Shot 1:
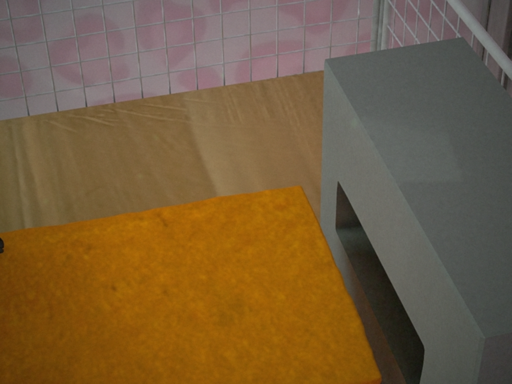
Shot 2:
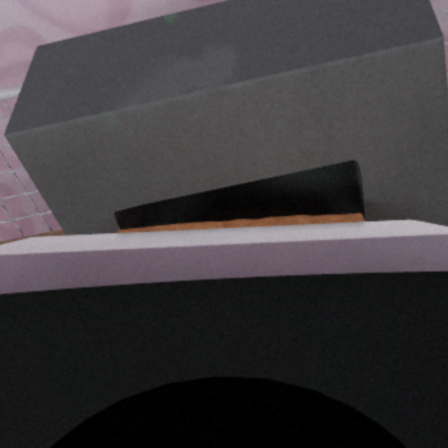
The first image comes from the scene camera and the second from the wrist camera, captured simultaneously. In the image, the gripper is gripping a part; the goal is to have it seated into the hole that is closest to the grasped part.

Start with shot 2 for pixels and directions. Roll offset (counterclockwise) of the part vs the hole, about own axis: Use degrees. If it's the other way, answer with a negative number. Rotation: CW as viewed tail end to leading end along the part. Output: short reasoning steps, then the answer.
Across its leading end, its midline runs from (121, 246) to (359, 234)
Matched to the hole, that would run from (128, 264) to (358, 214)
So it's rolled about 12° clockwise
Final answer: -12
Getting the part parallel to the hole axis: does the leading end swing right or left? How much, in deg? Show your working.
Leading end at (240, 240)
10 mm back along its center line: (241, 265)
If it were straight, that would be at (241, 266)
The difference has a component of 0.8 px right
At about 3.71 px/mm, that's 0.8 / 3.71 = 0.2 mm
Its tail end leans asin(0.2 / 10) = 1° that way, so its leading end points left
Final answer: right, 1°
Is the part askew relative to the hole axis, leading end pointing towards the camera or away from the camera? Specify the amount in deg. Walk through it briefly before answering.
If it were straight, the part would be seen about 46° from end-on
It's seen about 42° from end-on
Its tail end leans 46 - 42 = 4° towards the camera, so its leading end points away from the camera
Final answer: away, 4°
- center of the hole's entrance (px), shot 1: (374, 284)
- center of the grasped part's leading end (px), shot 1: (339, 290)
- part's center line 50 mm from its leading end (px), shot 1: (168, 323)
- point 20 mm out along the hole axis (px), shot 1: (307, 297)
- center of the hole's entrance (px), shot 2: (241, 215)
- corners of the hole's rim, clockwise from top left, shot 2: (109, 209), (357, 159), (369, 219), (138, 263)
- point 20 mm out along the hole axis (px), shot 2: (242, 266)
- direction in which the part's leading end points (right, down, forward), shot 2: [-0.05, -0.65, 0.76]
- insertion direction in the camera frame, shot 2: [-0.03, -0.70, 0.72]
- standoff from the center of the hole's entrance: 10.4 mm
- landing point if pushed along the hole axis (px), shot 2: (240, 214)
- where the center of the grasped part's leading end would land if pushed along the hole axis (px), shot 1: (374, 283)
